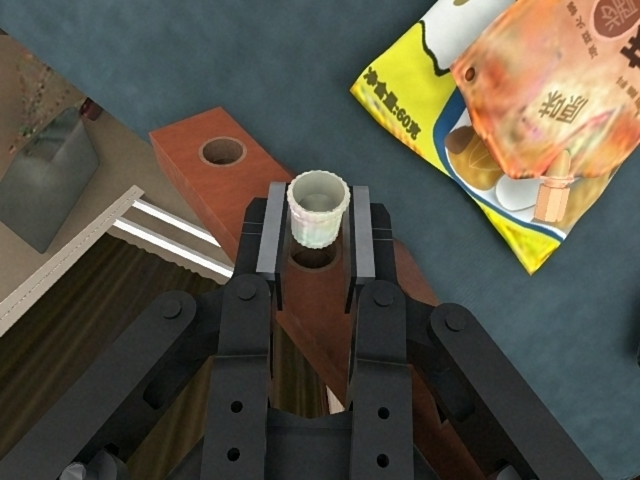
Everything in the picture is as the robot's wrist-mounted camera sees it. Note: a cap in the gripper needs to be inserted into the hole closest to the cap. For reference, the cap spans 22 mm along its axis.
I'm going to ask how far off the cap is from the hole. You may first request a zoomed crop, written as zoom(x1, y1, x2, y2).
zoom(220, 170, 370, 320)
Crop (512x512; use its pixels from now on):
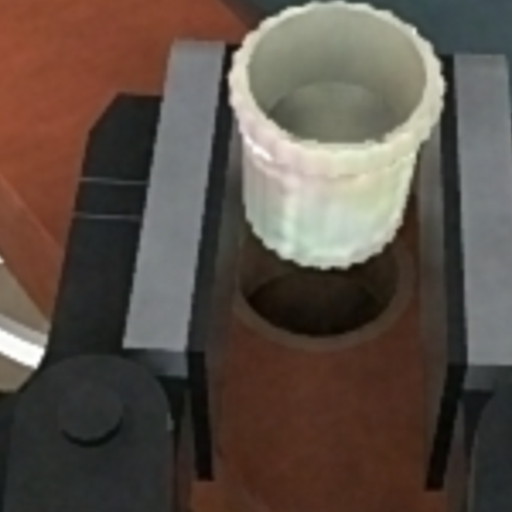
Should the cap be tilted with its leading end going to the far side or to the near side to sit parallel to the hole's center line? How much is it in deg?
3° to the near side
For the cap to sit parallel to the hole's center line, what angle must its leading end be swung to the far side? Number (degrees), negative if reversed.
-3
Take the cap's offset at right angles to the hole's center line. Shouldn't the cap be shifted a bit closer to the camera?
No
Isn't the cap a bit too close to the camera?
Yes
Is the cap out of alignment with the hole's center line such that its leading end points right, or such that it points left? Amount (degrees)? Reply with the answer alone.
0°
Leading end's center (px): [323, 211]
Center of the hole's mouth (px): [316, 270]
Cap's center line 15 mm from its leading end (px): [327, 119]
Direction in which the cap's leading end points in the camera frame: [-0.04, 0.57, 0.82]
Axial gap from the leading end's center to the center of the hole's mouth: 12.5 mm
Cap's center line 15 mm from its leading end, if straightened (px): [328, 113]
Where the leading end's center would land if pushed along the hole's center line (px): [319, 282]
